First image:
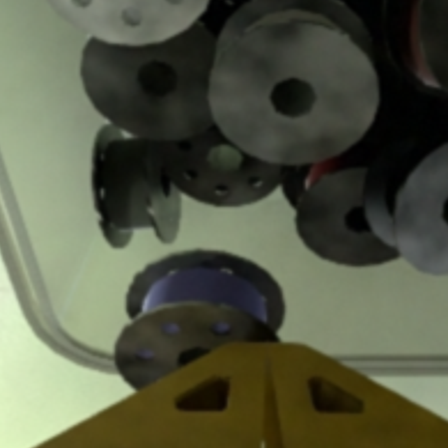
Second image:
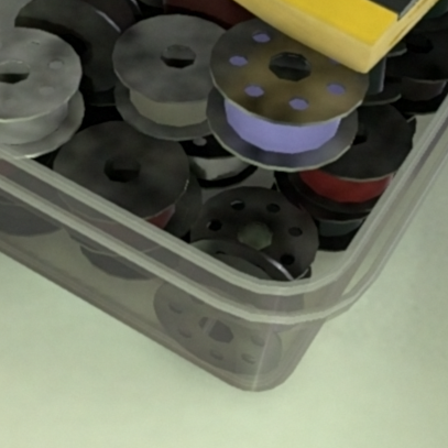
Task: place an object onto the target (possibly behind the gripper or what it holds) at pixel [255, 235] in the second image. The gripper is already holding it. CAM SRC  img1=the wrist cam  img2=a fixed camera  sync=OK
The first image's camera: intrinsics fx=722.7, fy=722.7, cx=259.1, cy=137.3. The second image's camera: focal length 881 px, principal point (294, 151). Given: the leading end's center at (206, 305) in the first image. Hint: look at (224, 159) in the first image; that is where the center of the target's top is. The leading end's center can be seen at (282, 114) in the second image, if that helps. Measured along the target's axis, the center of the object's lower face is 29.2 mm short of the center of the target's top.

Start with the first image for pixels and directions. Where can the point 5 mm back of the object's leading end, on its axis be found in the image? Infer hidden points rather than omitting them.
(202, 336)

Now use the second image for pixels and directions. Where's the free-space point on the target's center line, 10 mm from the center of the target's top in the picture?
(260, 196)

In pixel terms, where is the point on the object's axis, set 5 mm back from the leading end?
(286, 87)

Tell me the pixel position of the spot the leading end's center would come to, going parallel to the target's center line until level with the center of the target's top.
(261, 241)

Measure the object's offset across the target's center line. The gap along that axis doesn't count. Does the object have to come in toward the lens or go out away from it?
out

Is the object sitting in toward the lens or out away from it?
in

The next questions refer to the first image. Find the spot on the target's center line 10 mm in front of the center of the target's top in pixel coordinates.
(219, 200)

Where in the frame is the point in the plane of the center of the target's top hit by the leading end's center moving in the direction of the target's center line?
(222, 166)

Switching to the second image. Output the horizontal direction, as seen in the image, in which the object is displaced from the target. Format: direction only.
right

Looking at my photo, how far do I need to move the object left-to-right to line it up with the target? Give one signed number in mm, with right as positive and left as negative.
-1.2 mm

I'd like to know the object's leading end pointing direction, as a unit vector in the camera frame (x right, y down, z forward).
[-0.13, 0.68, 0.72]

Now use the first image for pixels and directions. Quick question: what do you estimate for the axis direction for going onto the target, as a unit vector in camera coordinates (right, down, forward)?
[0.03, -0.59, 0.80]

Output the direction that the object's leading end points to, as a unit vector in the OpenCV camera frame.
[0.02, -0.59, 0.80]

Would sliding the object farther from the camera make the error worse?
Yes

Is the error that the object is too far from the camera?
Yes
